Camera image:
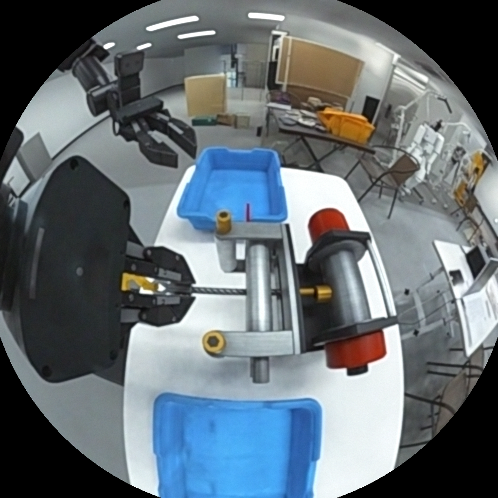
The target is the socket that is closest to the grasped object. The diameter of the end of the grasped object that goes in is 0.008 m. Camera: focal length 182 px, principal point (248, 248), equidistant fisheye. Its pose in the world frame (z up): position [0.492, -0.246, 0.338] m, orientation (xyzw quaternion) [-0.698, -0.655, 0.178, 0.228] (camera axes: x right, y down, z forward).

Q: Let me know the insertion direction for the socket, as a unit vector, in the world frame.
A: [0.08, 1.00, 0.01]

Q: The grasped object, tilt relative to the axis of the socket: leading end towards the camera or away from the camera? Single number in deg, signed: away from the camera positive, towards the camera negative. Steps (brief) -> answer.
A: If it were straight, the grasped object would be seen about 68° from end-on
It's seen about 65° from end-on
Its tail end leans 68 - 65 = 3° towards the camera, so its leading end points away from the camera
Answer: 3

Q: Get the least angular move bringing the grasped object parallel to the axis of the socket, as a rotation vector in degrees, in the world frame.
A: [3, 0, -1]

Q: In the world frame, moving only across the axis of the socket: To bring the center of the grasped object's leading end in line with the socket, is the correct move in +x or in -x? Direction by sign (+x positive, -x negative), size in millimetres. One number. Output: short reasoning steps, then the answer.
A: Move down in the image ≈ 3.7 mm, along [0.94, -0.07, -0.33]
Move away from the camera ≈ -4.3 mm, along [-0.33, 0.03, -0.94]
x: 3.7 × 0.94 + -4.3 × -0.33 = 4.9 mm
Answer: 4.9

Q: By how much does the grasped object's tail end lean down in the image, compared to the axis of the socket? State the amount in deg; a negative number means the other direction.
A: 0

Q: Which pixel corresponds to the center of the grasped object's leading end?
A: (313, 291)

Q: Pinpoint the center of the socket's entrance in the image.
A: (315, 294)

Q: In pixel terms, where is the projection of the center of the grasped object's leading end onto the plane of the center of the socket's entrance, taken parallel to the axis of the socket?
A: (313, 291)
